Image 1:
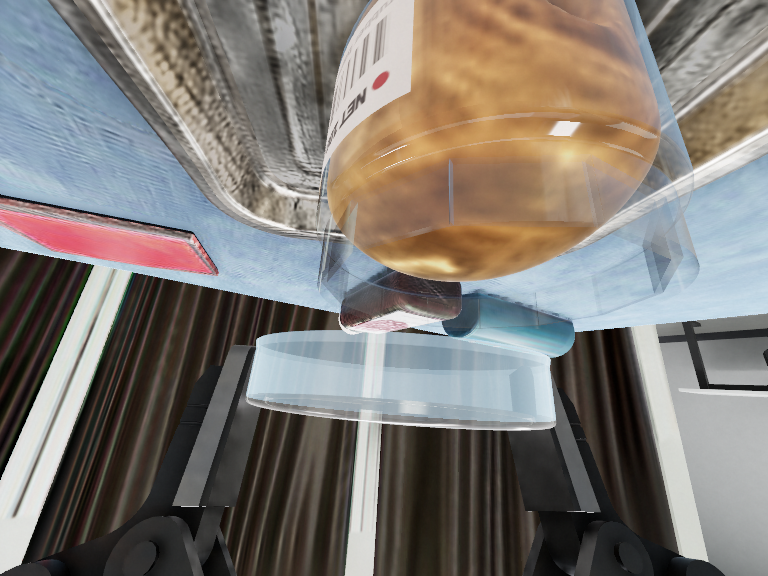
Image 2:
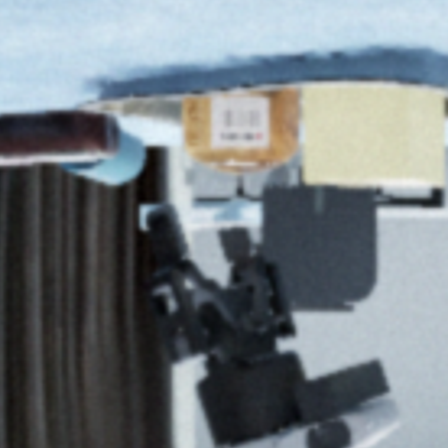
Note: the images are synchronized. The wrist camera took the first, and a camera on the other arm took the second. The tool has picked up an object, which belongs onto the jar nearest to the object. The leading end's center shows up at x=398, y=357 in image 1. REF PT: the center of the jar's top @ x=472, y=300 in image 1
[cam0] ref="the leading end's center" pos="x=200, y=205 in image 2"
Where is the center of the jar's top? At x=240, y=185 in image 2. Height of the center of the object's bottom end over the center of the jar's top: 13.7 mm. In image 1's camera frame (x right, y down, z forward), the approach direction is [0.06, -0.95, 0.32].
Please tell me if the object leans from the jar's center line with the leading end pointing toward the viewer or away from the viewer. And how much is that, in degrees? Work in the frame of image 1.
Away, 1.2°
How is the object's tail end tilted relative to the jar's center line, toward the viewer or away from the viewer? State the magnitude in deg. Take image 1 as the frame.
Toward, 1.2°
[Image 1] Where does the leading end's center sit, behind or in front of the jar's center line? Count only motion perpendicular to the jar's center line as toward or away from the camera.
Behind
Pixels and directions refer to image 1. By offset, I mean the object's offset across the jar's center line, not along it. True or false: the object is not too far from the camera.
False
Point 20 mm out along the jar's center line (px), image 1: x=475, y=382
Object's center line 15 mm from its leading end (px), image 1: x=395, y=409
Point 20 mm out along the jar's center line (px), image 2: x=241, y=213
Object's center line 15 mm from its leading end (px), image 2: x=201, y=227
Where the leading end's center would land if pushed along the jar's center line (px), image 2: x=200, y=185
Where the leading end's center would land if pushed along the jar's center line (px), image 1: x=400, y=315
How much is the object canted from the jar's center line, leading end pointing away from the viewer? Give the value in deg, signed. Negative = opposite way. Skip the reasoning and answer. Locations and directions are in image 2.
1.0
